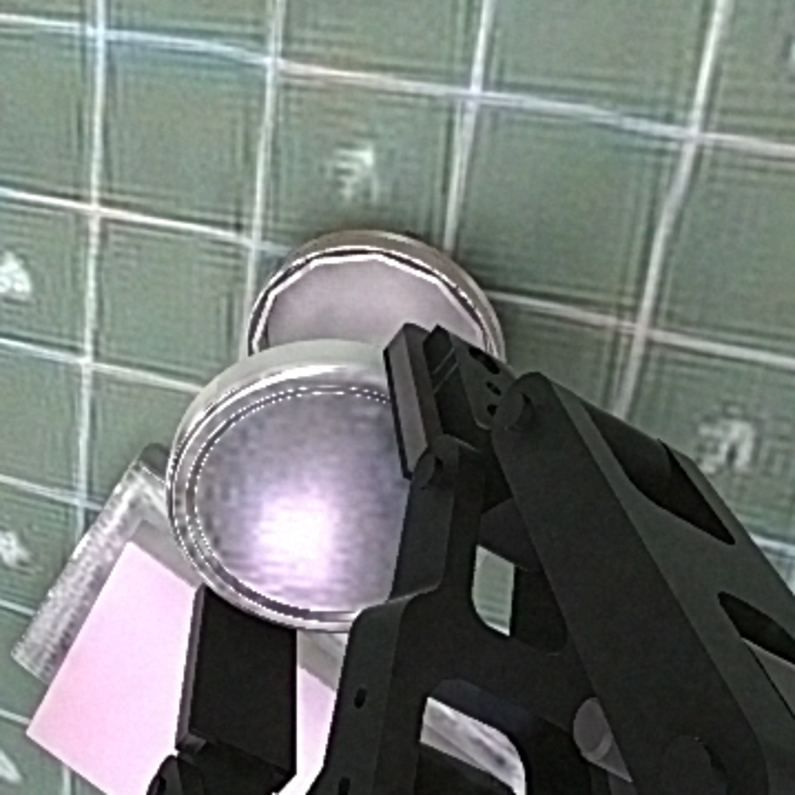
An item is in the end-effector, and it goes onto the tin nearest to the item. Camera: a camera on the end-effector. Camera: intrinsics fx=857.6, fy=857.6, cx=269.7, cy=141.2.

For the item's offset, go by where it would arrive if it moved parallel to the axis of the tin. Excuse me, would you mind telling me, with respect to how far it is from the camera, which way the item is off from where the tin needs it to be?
Too far from the camera

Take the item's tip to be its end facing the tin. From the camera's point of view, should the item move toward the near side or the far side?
Toward the near side.

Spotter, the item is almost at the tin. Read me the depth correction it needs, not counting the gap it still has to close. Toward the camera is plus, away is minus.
+4 mm

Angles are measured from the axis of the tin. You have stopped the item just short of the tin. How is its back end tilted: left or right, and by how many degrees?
Right, 14°

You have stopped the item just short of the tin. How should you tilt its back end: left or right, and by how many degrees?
Left, 14°
